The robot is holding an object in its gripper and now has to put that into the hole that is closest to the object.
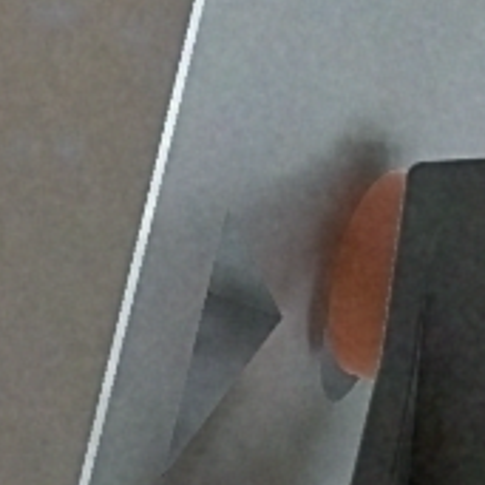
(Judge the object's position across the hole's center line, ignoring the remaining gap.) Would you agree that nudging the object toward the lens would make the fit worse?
Yes
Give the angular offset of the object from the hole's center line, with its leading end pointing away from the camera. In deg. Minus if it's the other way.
7.7
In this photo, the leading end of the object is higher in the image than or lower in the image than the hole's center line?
higher
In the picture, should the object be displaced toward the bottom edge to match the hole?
Yes
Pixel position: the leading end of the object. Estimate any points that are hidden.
(379, 270)
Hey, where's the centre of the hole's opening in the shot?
(365, 294)
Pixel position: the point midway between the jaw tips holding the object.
(481, 224)
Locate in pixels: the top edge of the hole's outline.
(395, 190)
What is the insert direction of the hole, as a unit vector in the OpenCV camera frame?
[-0.86, -0.21, 0.46]
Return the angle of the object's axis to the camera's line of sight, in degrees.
67.5
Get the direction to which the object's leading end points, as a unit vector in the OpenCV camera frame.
[-0.81, -0.17, 0.57]
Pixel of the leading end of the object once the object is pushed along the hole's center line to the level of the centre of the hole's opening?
(347, 260)
